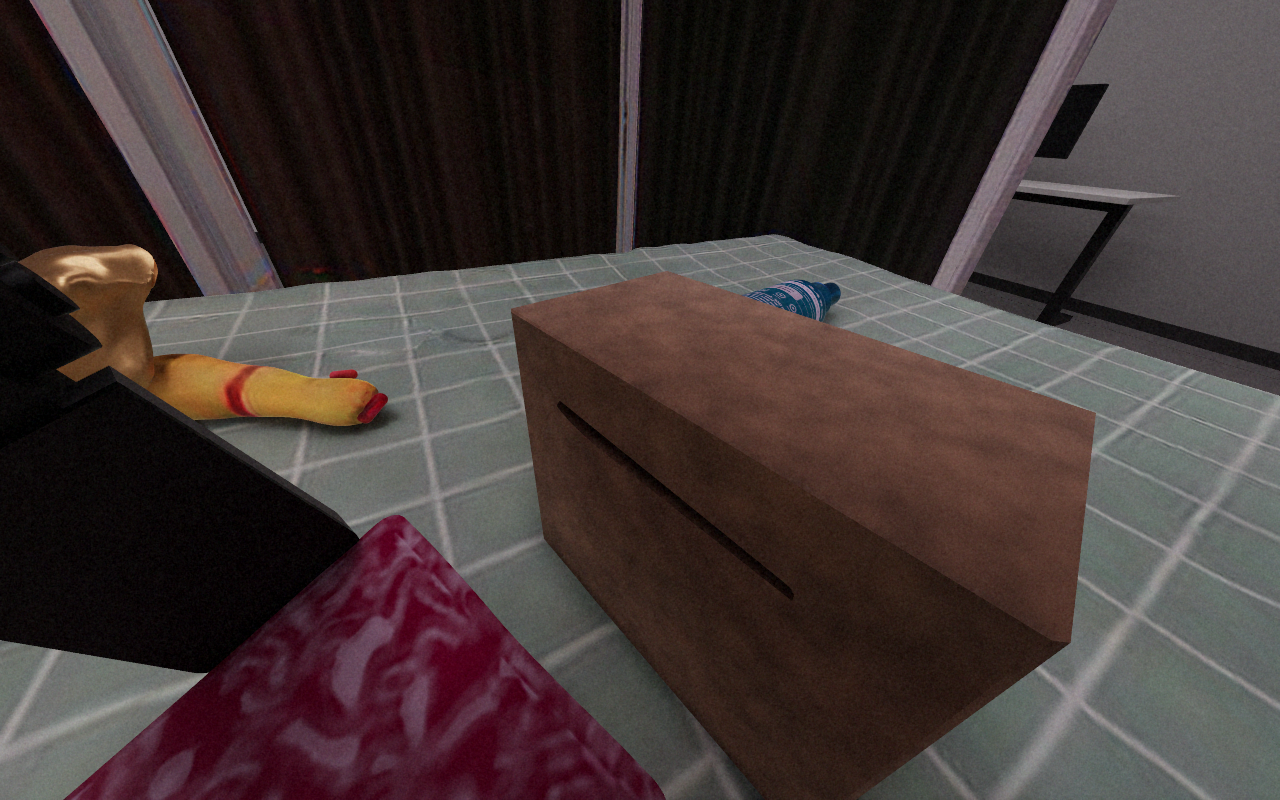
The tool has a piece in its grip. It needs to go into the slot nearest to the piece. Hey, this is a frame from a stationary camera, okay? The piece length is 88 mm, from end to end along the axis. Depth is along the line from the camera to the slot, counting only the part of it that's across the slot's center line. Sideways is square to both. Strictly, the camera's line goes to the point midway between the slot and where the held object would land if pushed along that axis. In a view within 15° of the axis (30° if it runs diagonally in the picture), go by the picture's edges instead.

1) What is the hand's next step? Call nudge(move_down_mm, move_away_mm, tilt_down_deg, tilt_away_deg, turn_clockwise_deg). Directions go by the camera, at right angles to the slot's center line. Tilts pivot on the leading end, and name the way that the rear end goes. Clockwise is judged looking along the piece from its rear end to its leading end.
nudge(-4.0, 5.3, -16, -10, 0)
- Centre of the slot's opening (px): (647, 481)
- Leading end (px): (500, 616)
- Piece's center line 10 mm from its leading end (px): (435, 692)
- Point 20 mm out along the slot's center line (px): (560, 539)
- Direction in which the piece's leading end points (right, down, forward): [0.60, -0.64, 0.48]
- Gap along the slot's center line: 33.4 mm
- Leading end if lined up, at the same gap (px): (482, 592)
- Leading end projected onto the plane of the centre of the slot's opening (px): (672, 490)
